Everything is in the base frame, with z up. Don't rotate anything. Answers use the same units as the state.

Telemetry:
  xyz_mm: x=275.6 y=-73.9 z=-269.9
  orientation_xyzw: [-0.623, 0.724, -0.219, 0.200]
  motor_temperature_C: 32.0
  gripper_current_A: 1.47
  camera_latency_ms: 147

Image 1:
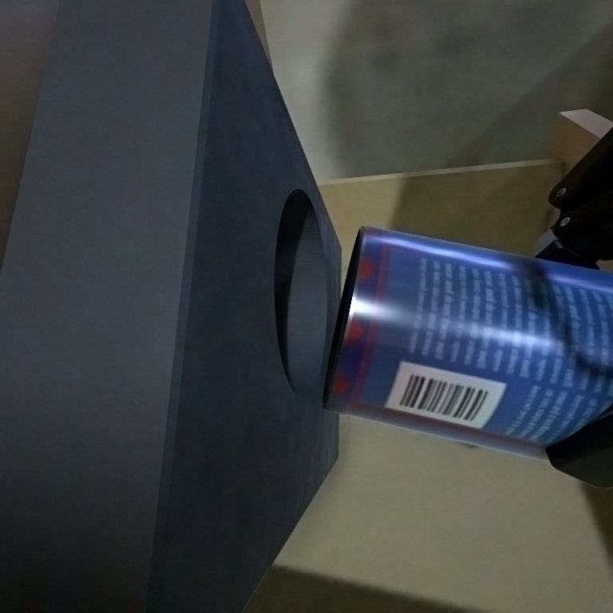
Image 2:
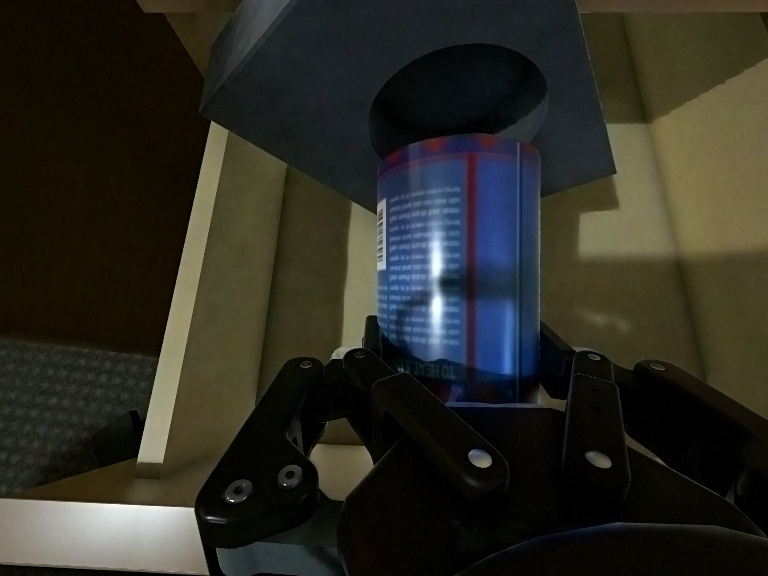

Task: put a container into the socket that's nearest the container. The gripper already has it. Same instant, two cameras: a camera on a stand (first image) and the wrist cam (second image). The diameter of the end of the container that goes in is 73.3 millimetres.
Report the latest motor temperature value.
32.0 C
